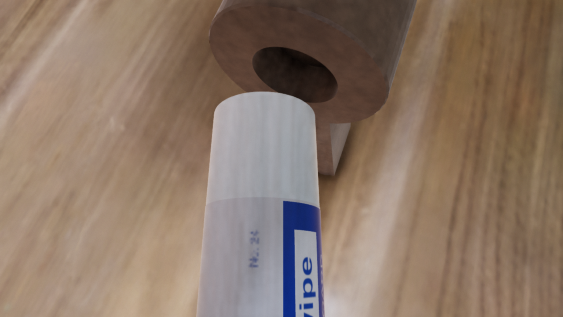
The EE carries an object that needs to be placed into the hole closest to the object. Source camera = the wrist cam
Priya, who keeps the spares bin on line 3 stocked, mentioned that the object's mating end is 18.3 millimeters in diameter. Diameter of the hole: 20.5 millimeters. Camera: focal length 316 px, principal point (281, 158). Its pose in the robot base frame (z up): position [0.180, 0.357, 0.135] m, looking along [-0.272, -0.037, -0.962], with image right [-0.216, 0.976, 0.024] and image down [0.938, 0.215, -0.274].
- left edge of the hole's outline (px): (252, 59)
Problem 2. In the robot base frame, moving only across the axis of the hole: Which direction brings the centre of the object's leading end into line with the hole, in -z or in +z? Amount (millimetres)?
-z, 10.8 mm
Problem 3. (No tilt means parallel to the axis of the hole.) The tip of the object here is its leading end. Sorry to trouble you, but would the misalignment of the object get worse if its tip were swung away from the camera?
Yes
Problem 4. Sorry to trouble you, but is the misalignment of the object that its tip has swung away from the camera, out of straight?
Yes
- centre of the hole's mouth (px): (294, 77)
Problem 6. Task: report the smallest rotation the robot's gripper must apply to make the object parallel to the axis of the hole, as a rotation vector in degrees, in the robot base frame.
[1, 4, -20]
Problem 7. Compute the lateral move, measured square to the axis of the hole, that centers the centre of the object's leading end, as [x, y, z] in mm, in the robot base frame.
[0.1, 0.7, -10.8]
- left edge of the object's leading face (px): (214, 112)
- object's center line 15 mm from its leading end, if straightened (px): (232, 194)
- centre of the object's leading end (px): (265, 117)
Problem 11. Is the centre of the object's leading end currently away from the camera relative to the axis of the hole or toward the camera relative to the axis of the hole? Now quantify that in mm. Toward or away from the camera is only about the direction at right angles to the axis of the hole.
toward, 10.5 mm
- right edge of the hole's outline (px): (335, 95)
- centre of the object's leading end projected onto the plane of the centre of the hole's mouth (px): (294, 48)
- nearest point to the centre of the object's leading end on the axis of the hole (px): (269, 138)
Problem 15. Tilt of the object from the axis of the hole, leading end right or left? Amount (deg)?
left, 19°
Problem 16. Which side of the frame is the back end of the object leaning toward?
Right
